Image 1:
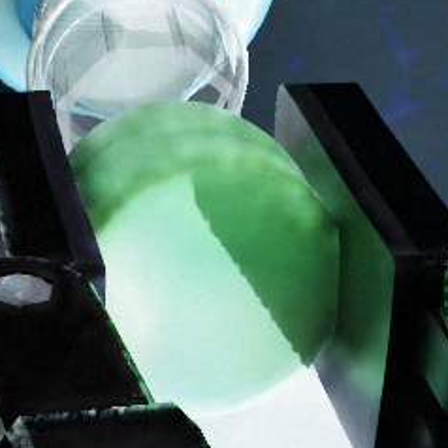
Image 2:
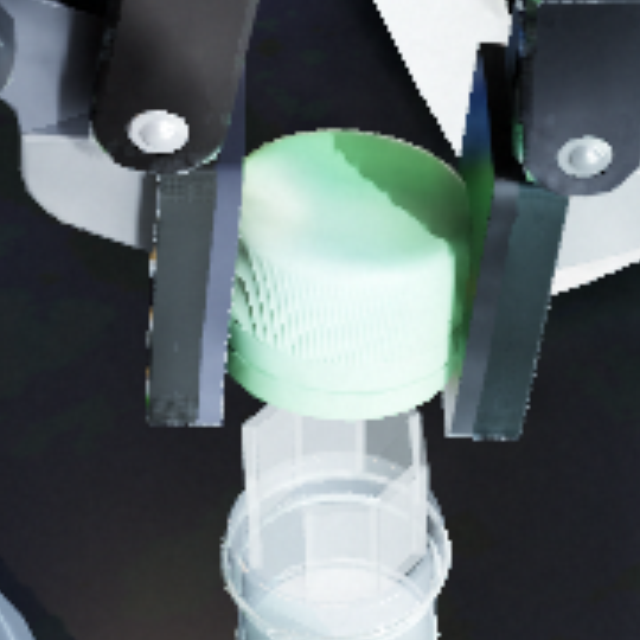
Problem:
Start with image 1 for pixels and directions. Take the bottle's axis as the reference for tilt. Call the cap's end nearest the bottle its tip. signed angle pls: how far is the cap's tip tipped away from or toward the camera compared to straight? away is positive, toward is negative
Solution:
+4°
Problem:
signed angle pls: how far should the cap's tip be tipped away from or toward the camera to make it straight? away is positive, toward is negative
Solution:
-4°
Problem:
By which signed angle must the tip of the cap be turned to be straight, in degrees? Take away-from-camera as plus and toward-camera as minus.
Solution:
-4°
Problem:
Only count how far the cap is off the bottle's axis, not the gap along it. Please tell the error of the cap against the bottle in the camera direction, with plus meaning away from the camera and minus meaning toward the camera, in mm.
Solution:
+2 mm
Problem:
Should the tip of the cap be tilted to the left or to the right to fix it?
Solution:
The tip should be tilted to the right.
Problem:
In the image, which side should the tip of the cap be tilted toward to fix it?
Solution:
Right
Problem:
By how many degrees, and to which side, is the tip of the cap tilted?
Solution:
7° to the left
